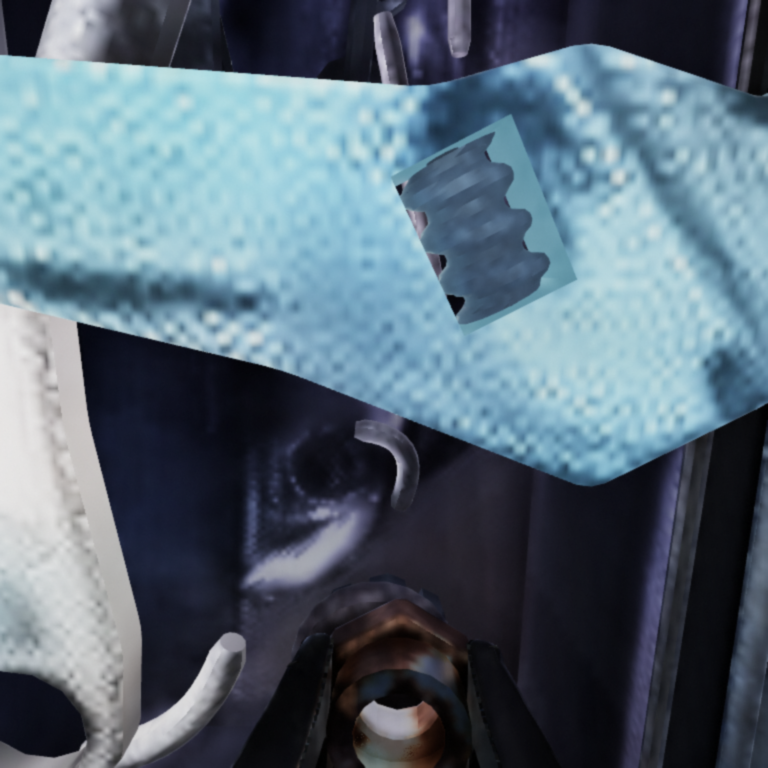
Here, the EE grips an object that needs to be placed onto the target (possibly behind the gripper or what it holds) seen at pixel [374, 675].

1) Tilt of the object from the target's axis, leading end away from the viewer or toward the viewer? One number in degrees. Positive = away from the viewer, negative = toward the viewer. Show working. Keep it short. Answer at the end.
Leading end at (398, 669)
10 mm back along its center line: (398, 709)
If it were straight, that would be at (402, 715)
The difference has a component of 6.4 px toward the viewer
At about 5.23 px/mm, that's 6.4 / 5.23 = 1.2 mm
Its rear end leans asin(1.2 / 10) = 7° that way, so its leading end points away from the viewer
So: 7
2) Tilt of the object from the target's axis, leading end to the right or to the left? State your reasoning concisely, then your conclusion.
Leading end at (398, 669)
10 mm back along its center line: (398, 709)
If it were straight, that would be at (402, 715)
The difference has a component of 3.1 px to the left
At about 6.21 px/mm, that's 3.1 / 6.21 = 0.5 mm
Its rear end leans asin(0.5 / 10) = 3° that way, so its leading end points to the right
So: Right
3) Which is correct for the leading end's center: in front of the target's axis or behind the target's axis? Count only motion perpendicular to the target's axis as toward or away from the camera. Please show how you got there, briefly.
Leading end at (398, 669), target at (374, 675)
Gap along the axis ≈ 2.9 mm
Pushed straight on, it lands at (397, 657)
Its miss has a component of 16.4 px toward the viewer
Scale that way ≈ 4.63 px/mm
Offset = 16.4 / 4.63 = 3.5 mm
So: In front
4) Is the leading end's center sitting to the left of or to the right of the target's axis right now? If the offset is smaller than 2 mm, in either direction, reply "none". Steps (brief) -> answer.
Leading end at (398, 669), target at (374, 675)
Gap along the axis ≈ 2.9 mm
Pushed straight on, it lands at (397, 657)
Its miss has a component of 24.2 px to the right
Scale that way ≈ 5.38 px/mm
Offset = 24.2 / 5.38 = 4.5 mm
So: Right
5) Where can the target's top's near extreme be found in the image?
(370, 603)
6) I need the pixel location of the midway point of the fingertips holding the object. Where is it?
(399, 662)
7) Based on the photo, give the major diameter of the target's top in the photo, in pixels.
160 px
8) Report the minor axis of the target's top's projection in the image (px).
136 px
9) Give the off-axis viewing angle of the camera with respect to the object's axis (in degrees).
34°
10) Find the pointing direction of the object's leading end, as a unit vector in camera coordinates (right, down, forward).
[0.03, -0.09, 1.00]
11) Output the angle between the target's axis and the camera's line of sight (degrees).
41°
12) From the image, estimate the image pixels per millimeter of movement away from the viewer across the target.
4.6
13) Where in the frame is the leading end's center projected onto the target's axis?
(374, 687)
